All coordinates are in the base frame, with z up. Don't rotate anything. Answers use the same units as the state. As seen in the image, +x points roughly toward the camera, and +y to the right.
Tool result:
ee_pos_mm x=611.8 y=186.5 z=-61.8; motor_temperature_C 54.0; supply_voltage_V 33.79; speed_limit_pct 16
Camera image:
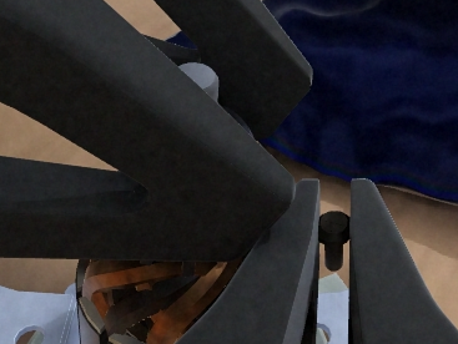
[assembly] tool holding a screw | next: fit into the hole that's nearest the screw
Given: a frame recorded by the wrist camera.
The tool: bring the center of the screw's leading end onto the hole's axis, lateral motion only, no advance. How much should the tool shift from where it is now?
x=-2.4 y=0.0 z=0.0
